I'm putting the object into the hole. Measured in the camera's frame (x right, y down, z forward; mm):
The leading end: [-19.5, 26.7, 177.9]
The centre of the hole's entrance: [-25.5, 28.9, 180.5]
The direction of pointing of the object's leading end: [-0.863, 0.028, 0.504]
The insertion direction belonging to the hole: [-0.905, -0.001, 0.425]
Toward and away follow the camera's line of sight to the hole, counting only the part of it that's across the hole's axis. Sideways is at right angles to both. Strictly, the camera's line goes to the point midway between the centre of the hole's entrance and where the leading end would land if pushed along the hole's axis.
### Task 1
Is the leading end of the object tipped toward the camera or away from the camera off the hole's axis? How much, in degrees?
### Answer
5° away

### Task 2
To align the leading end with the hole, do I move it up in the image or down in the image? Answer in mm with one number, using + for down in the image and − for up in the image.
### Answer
+2.2

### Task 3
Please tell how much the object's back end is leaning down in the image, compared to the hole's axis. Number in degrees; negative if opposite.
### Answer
-1
